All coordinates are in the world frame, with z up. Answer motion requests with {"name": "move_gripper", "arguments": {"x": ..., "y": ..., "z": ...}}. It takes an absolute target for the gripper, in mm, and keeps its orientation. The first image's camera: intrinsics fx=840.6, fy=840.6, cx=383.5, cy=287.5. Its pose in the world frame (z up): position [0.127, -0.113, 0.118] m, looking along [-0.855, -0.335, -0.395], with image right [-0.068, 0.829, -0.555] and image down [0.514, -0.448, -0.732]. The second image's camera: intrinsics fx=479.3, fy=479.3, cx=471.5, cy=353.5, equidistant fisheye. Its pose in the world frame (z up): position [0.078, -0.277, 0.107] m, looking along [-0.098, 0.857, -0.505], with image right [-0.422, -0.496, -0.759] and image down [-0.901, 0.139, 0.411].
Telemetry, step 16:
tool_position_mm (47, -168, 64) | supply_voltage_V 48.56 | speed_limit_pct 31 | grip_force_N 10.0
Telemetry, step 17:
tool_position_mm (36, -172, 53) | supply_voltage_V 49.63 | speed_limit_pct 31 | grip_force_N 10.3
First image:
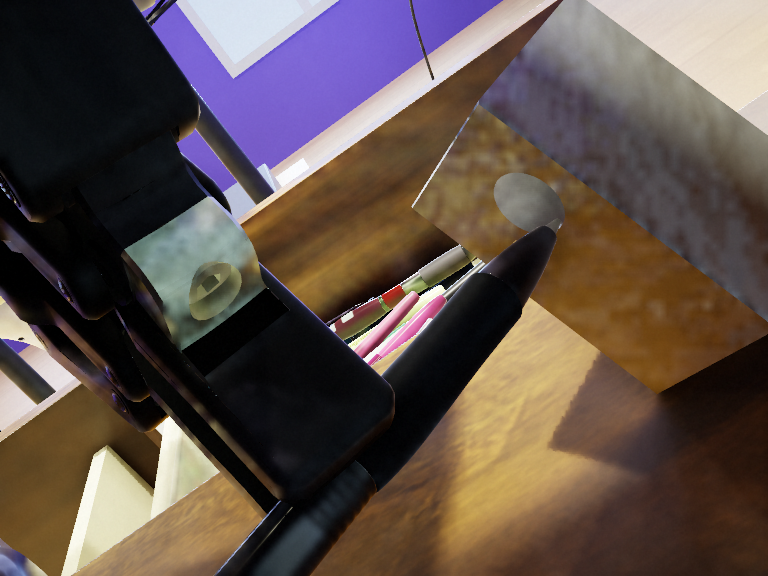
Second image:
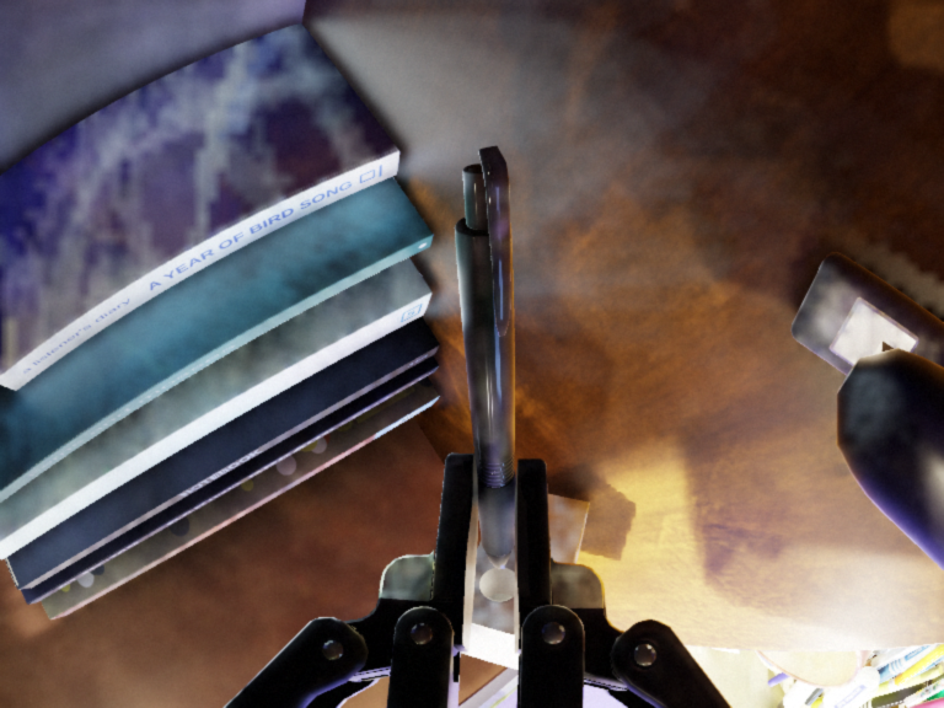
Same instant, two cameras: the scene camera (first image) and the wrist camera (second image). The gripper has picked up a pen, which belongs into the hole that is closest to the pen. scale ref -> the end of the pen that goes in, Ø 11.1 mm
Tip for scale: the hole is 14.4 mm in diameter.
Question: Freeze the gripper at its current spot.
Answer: {"name": "move_gripper", "arguments": {"x": 36, "y": -172, "z": 53}}

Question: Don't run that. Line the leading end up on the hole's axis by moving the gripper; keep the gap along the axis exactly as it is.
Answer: {"name": "move_gripper", "arguments": {"x": 33, "y": -176, "z": 57}}
